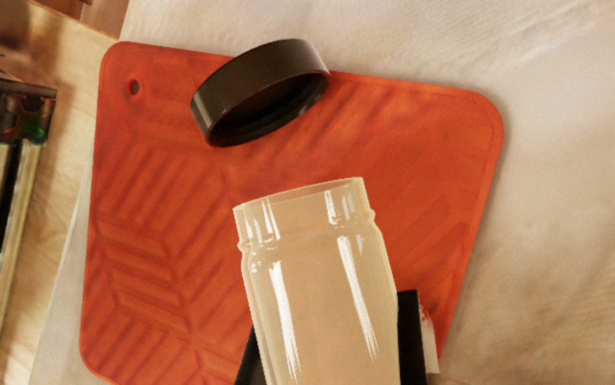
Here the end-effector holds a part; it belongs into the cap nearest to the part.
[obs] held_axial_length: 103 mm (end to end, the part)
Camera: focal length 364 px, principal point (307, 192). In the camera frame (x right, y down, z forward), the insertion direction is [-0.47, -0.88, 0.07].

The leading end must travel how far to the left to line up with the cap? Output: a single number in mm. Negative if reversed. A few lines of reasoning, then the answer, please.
Leading end at (298, 194), cap at (270, 113)
Gap along the axis ≈ 30.3 mm
Pushed straight in, it lands at (257, 117)
Its miss has a component of 13.3 px to the left
Scale that way ≈ 2.85 px/mm
Offset = 13.3 / 2.85 = 4.7 mm
=> -4.7

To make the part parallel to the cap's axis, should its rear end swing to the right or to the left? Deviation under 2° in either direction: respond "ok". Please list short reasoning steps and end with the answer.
Leading end at (298, 194)
50 mm back along its center line: (333, 341)
If it were straight, that would be at (369, 327)
The difference has a component of 38.0 px to the left
At about 3.03 px/mm, that's 38.0 / 3.03 = 12.5 mm
Its rear end leans asin(12.5 / 50) = 14° that way, so its leading end points to the right
=> Right

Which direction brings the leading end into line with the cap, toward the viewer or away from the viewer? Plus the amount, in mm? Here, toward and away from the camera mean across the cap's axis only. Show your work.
Leading end at (298, 194), cap at (270, 113)
Gap along the axis ≈ 30.3 mm
Pushed straight in, it lands at (257, 117)
Its miss has a component of 2.8 px toward the viewer
Scale that way ≈ 0.9 px/mm
Offset = 2.8 / 0.9 = 3.1 mm
=> Away, 3.1 mm

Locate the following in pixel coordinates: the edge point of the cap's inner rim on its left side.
(211, 144)

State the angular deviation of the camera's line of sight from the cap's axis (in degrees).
72°

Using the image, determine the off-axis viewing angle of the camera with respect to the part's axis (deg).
86°

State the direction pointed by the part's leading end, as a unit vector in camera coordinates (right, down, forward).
[-0.23, -0.97, 0.07]
